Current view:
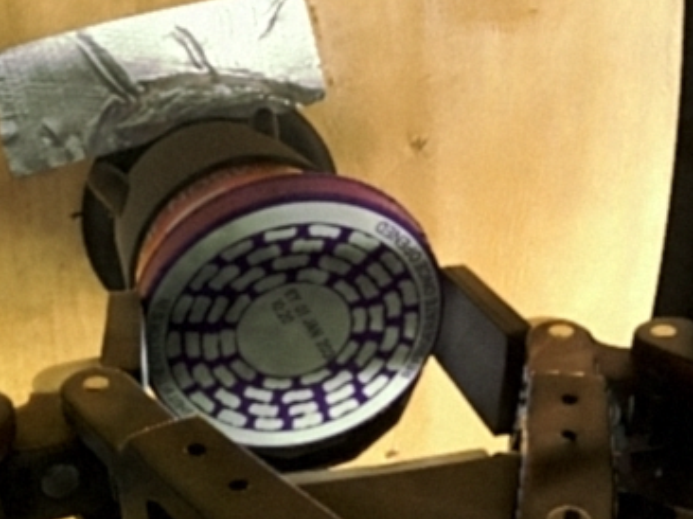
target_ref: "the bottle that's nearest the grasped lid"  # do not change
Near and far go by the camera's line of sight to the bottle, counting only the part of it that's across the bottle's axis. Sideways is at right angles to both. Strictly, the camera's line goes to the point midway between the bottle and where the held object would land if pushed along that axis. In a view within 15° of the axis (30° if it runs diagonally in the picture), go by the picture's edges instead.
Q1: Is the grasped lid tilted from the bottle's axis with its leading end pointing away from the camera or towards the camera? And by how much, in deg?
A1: towards, 7 degrees
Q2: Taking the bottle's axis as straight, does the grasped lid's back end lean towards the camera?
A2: no
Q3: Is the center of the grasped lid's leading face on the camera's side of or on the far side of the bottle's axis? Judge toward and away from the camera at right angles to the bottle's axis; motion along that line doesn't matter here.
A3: camera's side
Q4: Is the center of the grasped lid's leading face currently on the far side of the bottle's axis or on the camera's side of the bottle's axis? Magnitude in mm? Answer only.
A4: camera's side, 26.2 mm
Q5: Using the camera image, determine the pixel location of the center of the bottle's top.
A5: [310, 379]
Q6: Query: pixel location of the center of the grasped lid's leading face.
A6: [288, 312]
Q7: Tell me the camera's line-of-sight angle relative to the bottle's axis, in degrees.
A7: 34 degrees
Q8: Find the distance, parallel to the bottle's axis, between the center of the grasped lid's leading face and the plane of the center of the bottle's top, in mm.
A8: 11.6 mm
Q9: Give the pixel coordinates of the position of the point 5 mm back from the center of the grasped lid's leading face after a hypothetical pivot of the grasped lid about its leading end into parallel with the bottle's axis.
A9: [294, 322]
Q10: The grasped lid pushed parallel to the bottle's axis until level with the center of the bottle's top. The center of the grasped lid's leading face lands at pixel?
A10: [275, 291]
